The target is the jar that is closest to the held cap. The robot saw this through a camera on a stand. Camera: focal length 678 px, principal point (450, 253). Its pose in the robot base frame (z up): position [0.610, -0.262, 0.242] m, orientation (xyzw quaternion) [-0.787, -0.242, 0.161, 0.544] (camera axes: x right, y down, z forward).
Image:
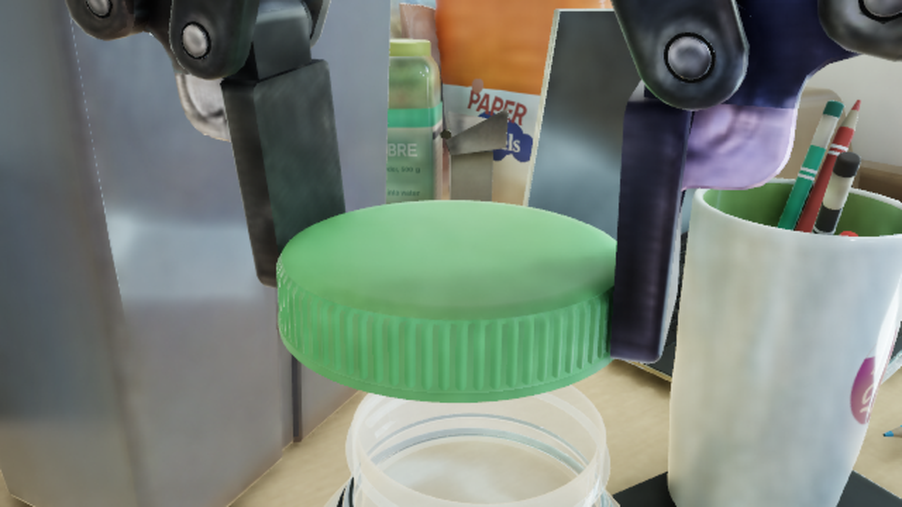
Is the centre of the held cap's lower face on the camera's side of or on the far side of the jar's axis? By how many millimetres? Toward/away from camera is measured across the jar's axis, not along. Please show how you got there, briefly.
Leading end at (453, 309), jar at (478, 419)
Gap along the axis ≈ 23.6 mm
Pushed straight on, it lands at (452, 423)
Its miss has a component of 4.6 px towards the camera
Scale that way ≈ 3.12 px/mm
Offset = 4.6 / 3.12 = 1.5 mm
Answer: Camera's side, 1.5 mm

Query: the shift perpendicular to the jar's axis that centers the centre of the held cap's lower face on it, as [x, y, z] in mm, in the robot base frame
[3.3, 3.8, 0.0]

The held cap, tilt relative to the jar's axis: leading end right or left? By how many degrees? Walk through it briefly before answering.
Leading end at (453, 309)
10 mm back along its center line: (454, 255)
If it were straight, that would be at (454, 256)
The difference has a component of 0.0 px left
At about 5.89 px/mm, that's 0.0 / 5.89 = 0.0 mm
Its top leans asin(0.0 / 10) = 0° that way
Answer: 0°

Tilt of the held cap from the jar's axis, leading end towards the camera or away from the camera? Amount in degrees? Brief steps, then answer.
If it were straight, the held cap would be seen about 64° from end-on
It's seen about 65° from end-on
Its top leans 65 - 64 = 1° away from the camera, so its leading end points towards the camera
Answer: Towards, 1°

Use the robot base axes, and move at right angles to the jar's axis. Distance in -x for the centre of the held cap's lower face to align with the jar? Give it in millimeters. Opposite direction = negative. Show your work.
Move right ≈ 4.9 mm, along [0.85, 0.53, 0.00]
Move away from the camera ≈ 1.5 mm, along [-0.53, 0.85, 0.00]
x: 4.9 × 0.85 + 1.5 × -0.53 = 3.4 mm
Answer: -3.4

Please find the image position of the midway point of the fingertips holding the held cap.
(454, 318)

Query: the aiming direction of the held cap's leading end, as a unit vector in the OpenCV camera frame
[-0.01, 0.94, 0.34]

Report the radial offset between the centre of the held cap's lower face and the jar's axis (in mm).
5.1 mm
